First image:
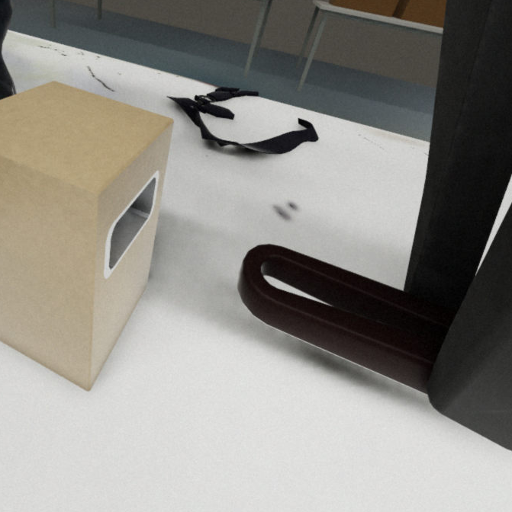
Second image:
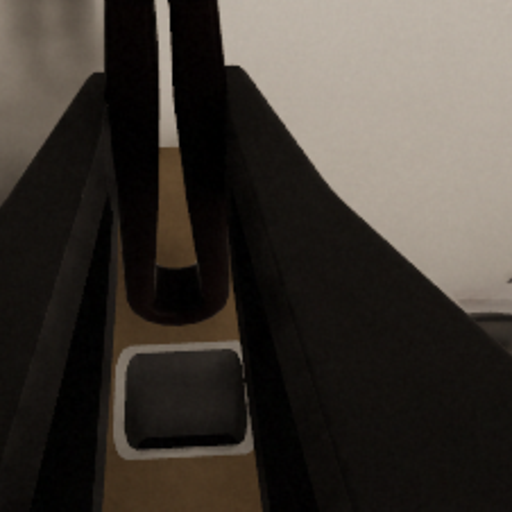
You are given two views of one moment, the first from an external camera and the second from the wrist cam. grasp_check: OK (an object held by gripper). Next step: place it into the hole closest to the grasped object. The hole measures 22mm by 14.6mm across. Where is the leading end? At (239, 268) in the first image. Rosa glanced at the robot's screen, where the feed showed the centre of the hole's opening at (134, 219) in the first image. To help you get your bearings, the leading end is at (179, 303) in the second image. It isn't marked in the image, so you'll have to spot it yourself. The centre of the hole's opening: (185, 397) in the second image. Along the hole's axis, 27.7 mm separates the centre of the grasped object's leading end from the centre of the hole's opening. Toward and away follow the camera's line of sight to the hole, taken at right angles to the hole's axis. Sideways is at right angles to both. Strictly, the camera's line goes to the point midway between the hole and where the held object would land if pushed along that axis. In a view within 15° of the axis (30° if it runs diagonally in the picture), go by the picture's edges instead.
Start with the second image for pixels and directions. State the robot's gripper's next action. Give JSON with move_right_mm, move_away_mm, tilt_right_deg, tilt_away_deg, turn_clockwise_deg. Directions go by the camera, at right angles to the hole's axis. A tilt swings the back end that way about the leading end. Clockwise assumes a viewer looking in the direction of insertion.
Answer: {"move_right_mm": 0.3, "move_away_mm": -1.9, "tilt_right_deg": 0, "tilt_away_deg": 1, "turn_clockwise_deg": 0}
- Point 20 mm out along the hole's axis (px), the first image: (210, 251)
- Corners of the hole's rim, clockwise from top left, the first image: (157, 173), (151, 213), (108, 274), (111, 228)
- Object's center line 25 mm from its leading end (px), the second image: (173, 215)
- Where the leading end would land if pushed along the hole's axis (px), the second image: (182, 384)
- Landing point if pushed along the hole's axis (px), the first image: (134, 224)
